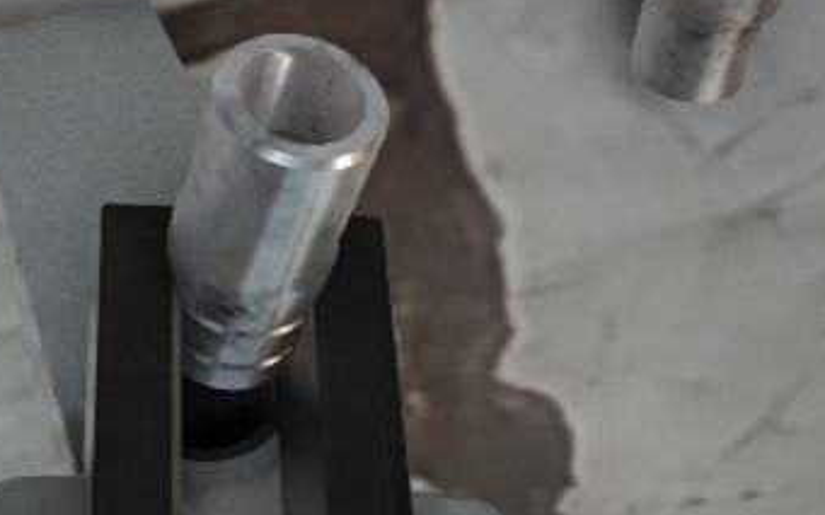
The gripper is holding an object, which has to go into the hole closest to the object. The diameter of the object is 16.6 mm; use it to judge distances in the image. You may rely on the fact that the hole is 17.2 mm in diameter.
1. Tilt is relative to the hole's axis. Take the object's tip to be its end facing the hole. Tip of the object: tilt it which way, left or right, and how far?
11° to the right

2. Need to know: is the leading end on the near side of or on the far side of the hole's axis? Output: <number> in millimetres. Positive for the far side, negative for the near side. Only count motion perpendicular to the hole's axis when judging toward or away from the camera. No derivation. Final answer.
-1.4

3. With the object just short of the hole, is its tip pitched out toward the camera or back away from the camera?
Back away from the camera

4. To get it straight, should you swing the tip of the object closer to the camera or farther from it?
closer
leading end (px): (222, 322)
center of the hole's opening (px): (205, 383)
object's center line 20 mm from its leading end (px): (258, 219)
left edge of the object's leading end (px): (147, 316)
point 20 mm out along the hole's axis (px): (201, 274)
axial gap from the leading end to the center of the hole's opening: 13.4 mm
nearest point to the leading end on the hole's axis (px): (203, 312)
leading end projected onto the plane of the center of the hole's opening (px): (223, 393)
